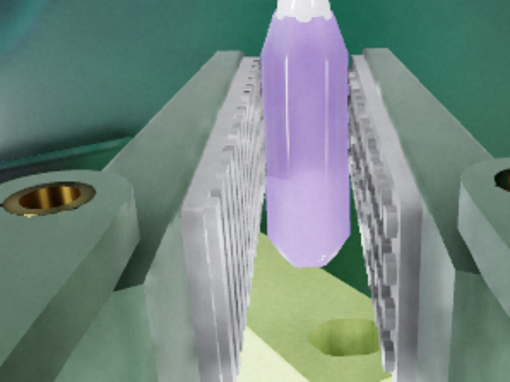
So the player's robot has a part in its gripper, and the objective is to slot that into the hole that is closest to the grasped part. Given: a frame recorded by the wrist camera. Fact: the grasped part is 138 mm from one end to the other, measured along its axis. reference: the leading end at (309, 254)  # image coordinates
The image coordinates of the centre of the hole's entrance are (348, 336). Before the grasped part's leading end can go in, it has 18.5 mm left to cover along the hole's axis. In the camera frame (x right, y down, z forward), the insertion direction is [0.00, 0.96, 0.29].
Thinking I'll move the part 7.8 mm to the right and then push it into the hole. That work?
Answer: Not yet. Tilt the part's back end 9° further from the camera, pivoting on its leading end. Then make that move, and push it straight in.

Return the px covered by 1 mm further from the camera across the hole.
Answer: 2.3

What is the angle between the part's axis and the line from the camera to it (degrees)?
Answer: 60°

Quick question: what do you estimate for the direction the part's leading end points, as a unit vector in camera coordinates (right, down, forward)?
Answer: [-0.02, 0.90, 0.44]

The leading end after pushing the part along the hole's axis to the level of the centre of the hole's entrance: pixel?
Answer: (311, 336)
